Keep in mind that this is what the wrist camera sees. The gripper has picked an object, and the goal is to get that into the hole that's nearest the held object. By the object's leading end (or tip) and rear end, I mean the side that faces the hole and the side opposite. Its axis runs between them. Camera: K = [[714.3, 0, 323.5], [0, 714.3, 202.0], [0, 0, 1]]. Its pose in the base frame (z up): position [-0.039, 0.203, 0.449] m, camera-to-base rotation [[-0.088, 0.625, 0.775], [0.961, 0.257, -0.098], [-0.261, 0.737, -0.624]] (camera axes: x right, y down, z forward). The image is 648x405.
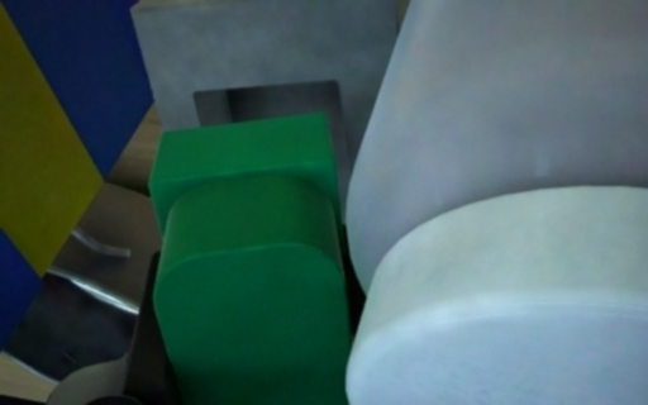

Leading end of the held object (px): [267, 257]
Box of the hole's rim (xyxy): [191, 79, 369, 318]
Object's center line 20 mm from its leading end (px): [268, 321]
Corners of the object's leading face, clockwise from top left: [159, 132], [326, 111], [353, 357], [220, 375]
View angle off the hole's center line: 33°
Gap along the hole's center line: 25 mm
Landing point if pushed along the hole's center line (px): [287, 198]

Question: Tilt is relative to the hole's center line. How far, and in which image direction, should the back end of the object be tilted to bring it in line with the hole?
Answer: 12° to the left

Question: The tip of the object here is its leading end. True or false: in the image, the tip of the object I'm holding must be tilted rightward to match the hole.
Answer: True

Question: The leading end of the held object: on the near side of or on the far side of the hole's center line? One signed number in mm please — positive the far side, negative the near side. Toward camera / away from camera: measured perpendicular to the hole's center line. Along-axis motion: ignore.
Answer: -4

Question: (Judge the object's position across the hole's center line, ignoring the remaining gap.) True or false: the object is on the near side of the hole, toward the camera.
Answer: True

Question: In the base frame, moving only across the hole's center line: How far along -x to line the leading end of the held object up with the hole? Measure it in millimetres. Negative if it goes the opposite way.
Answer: -4

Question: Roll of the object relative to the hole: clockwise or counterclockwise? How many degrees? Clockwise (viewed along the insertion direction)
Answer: Clockwise, 2°

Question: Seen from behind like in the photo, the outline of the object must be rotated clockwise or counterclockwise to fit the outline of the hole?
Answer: counterclockwise

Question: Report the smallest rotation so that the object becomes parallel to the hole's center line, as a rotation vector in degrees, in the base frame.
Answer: [11, 1, 4]

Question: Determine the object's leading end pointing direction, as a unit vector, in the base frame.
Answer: [0.34, -0.29, -0.89]
